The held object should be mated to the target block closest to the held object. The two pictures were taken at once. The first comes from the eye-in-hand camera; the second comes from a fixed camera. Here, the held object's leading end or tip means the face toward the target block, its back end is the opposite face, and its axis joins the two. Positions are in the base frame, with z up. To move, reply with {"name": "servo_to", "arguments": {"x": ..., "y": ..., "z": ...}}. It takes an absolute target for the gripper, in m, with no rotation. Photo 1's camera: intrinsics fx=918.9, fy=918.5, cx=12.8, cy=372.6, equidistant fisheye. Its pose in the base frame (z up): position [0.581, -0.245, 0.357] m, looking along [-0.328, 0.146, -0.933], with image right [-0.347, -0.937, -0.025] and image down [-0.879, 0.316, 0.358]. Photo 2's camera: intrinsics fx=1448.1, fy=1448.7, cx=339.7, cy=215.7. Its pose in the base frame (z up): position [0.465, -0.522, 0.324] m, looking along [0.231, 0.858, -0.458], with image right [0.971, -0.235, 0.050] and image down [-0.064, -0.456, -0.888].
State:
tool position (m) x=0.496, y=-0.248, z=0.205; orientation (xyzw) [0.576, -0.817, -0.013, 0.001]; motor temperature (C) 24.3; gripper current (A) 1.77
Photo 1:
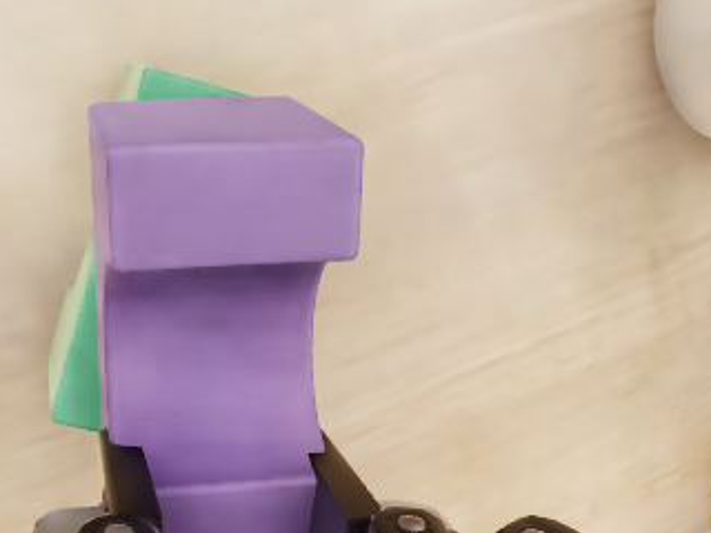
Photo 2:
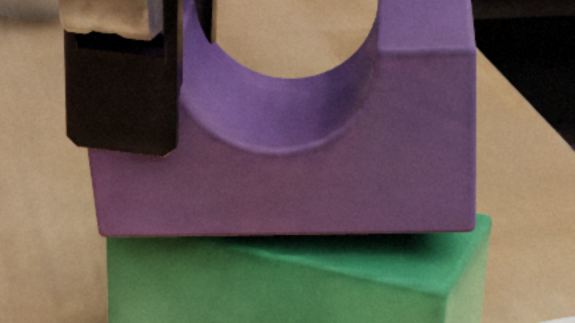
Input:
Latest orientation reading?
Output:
[0.576, -0.817, -0.013, 0.001]

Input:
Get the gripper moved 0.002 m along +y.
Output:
{"name": "servo_to", "arguments": {"x": 0.496, "y": -0.246, "z": 0.205}}

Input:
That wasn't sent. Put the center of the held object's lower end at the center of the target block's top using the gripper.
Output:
{"name": "servo_to", "arguments": {"x": 0.498, "y": -0.248, "z": 0.200}}
